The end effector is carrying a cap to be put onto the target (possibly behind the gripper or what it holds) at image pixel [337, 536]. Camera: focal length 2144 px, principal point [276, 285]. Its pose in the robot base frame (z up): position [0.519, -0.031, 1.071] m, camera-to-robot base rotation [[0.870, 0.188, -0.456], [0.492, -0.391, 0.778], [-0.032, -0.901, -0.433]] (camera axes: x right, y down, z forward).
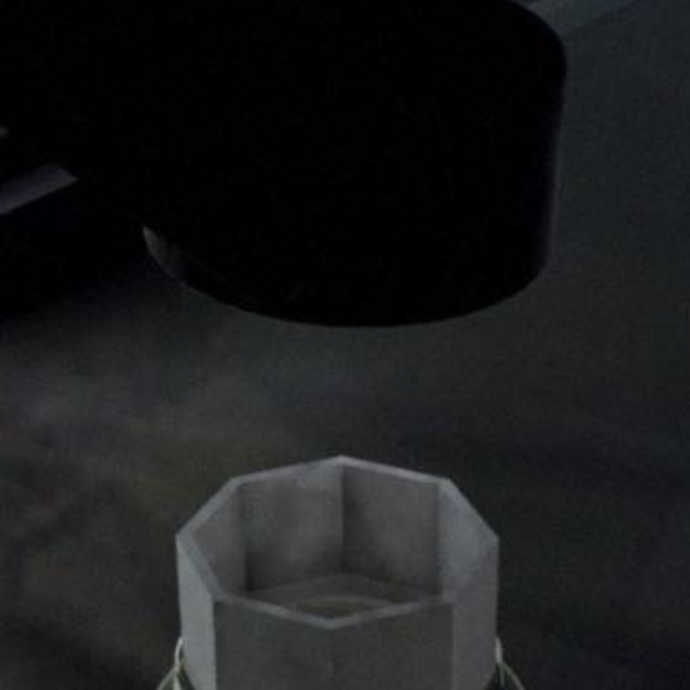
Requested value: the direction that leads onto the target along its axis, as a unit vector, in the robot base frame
[0.00, 0.00, -1.00]
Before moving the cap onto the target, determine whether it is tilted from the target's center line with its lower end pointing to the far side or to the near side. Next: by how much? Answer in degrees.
Far side, 2 degrees
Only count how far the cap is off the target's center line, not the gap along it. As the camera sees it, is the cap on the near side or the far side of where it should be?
the near side
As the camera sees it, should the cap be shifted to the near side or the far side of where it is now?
the far side
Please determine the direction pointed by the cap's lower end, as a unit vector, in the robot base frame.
[-0.07, 0.00, -1.00]
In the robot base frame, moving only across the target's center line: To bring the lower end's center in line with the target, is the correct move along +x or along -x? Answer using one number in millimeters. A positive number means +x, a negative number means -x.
-2.1
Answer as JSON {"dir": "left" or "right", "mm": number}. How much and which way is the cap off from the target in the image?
{"dir": "right", "mm": 1.6}
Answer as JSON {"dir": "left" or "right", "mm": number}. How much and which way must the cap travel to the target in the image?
{"dir": "left", "mm": 1.6}
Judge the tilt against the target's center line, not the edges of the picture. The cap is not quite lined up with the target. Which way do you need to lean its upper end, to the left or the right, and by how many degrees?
To the left, 3°
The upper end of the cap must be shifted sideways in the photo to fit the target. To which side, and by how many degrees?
Left, 3°
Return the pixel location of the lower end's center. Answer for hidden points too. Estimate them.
[348, 232]
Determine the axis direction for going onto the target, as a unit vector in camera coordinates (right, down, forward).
[0.03, 0.90, 0.43]
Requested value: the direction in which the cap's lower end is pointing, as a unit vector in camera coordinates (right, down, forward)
[-0.03, 0.89, 0.46]
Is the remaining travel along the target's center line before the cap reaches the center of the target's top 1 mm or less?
No
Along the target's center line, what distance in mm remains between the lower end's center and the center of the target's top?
33.0 mm
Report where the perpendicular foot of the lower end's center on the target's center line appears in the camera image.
[330, 226]
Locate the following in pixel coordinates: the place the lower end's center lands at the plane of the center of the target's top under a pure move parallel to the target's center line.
[354, 544]
